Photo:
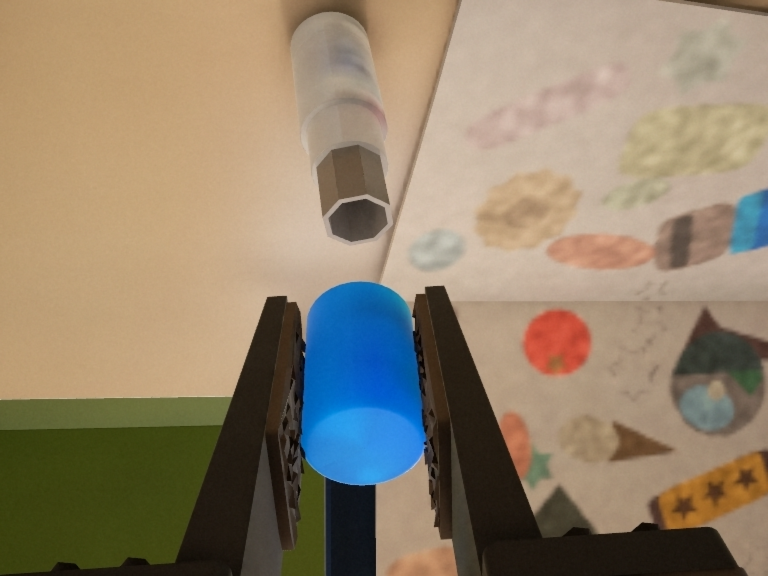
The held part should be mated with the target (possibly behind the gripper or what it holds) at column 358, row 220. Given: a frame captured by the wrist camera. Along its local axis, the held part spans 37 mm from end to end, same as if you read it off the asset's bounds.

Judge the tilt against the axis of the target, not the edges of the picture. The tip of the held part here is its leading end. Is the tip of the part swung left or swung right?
It's swung right.
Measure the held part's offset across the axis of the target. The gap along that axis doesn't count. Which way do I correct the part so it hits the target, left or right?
right
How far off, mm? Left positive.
4 mm
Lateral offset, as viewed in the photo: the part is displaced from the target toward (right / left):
Left
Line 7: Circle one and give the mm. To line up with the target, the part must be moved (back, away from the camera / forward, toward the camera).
Back, away from the camera, 3 mm
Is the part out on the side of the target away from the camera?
No
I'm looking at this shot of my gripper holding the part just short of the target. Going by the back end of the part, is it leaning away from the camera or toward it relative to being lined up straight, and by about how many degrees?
Toward the camera, 14°
